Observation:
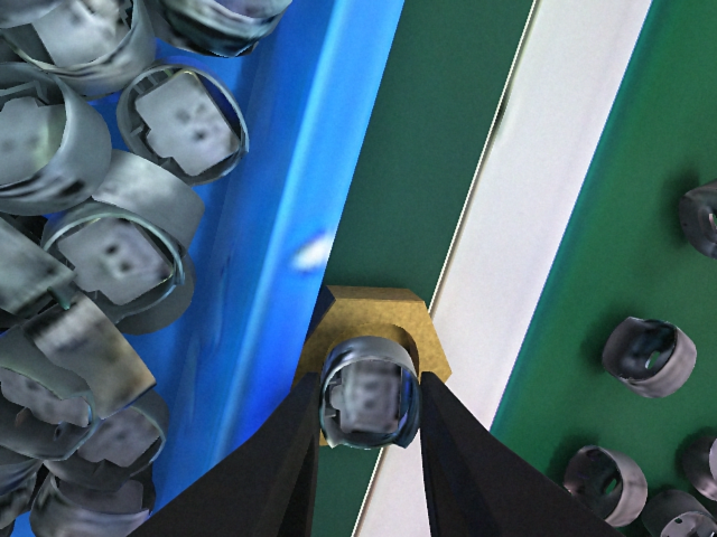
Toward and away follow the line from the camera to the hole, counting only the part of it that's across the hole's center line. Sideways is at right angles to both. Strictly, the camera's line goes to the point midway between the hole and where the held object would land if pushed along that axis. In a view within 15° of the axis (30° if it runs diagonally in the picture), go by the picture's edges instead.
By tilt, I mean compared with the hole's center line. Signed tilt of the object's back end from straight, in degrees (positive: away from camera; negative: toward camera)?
-7°
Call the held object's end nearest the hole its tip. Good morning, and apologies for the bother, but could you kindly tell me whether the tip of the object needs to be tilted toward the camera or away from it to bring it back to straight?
Toward
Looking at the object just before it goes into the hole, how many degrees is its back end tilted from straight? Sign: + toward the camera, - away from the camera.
+7°
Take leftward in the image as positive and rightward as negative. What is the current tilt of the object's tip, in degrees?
-11°
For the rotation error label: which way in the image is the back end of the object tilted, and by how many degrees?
Left, 11°
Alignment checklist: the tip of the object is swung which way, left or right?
right
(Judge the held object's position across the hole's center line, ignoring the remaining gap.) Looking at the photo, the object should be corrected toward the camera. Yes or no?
No
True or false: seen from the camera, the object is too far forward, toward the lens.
True
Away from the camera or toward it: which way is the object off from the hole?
toward
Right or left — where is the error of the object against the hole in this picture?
Left
